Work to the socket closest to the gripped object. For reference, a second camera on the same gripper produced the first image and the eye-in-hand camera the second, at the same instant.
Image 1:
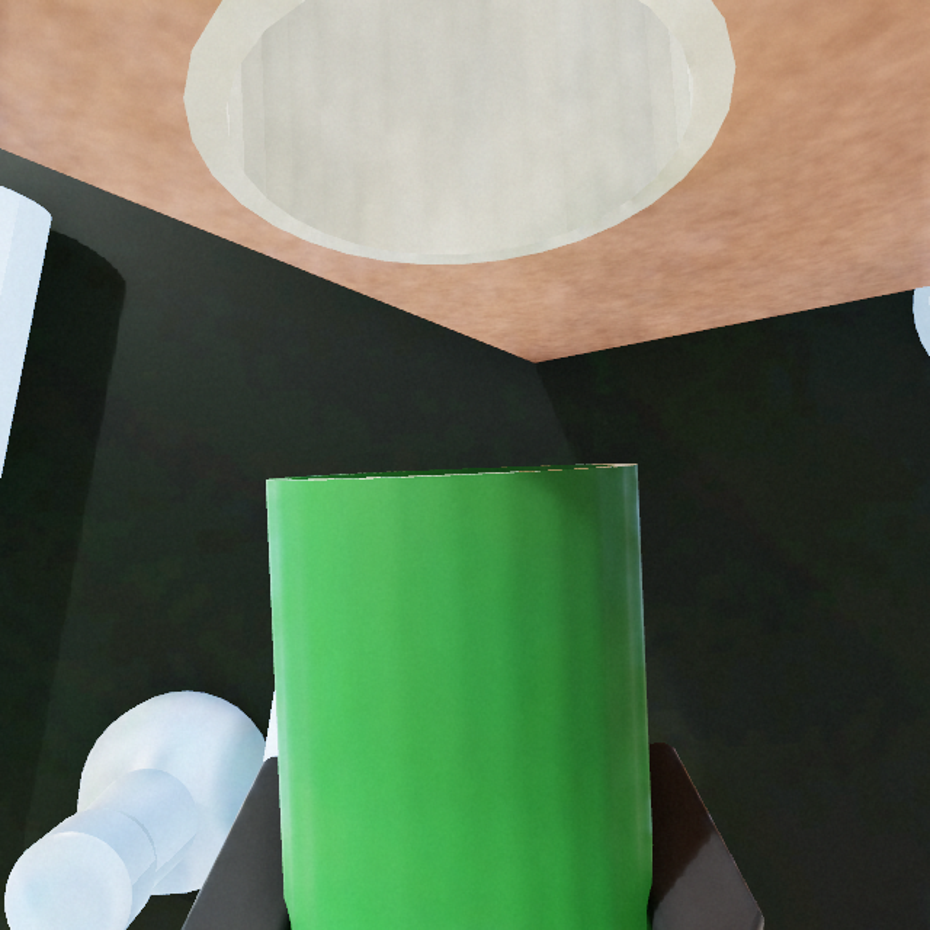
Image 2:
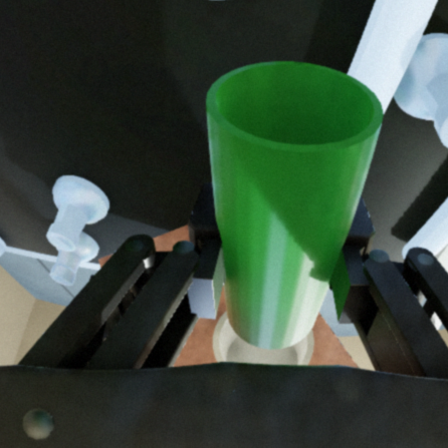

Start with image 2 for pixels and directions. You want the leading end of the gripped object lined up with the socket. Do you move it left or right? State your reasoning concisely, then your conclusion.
Leading end at [271, 307], socket at [263, 340]
Gap along the axis ≈ 24.5 mm
Pushed straight in, it lands at [269, 329]
Its miss has a component of 5.0 px right
Scale that way ≈ 2.55 px/mm
Offset = 5.0 / 2.55 = 2.0 mm
=> left
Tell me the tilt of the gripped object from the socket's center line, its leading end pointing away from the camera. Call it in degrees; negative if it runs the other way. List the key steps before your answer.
Leading end at [271, 307]
50 mm back along its center line: [283, 210]
If it were straight, that would be at [280, 222]
The difference has a component of 13.0 px away from the camera
At about 3.62 px/mm, that's 13.0 / 3.62 = 3.6 mm
Its tail end leans asin(3.6 / 50) = 4° that way, so its leading end points towards the camera
=> -4
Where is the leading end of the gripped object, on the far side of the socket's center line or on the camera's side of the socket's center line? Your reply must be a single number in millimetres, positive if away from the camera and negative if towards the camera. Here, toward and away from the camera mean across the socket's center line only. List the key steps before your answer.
Image 2: leading end at [271, 307], socket at [263, 340]
Image 1: leading end at [452, 471], socket at [460, 161]
Let g be the gap along the axis, d the offset away from image 2's camera, and s the offset to the right in image 2
s ≈ 1.9 mm
In image 2 it looks 11.5 mm out along the axis: 0.28 g + 0.96 d - 0.02 s = 11.5
In image 1 it looks 23.4 mm out along the axis: 0.85 g + 0.52 d - 0.03 s = 23.4
Solving: g = 24.6 mm, d = 4.8 mm
=> 4.8
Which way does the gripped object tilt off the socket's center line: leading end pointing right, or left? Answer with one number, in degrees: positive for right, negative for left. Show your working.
Leading end at [271, 307]
50 mm back along its center line: [283, 210]
If it were straight, that would be at [280, 222]
The difference has a component of 2.4 px right
At about 4.55 px/mm, that's 2.4 / 4.55 = 0.5 mm
Its tail end leans asin(0.5 / 50) = 1° that way, so its leading end points left
=> -1
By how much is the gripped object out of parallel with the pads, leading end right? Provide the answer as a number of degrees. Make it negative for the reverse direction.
0
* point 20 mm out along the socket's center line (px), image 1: [474, 409]
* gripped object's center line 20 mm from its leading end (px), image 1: [462, 704]
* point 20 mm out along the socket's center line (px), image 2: [264, 325]
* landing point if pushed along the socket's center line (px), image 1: [437, 195]
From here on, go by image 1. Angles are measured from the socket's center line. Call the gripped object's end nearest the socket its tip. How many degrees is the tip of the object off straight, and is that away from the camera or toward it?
4°, toward the camera
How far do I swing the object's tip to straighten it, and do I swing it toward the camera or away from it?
4°, away from the camera
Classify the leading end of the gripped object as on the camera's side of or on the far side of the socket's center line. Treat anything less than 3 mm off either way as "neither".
far side
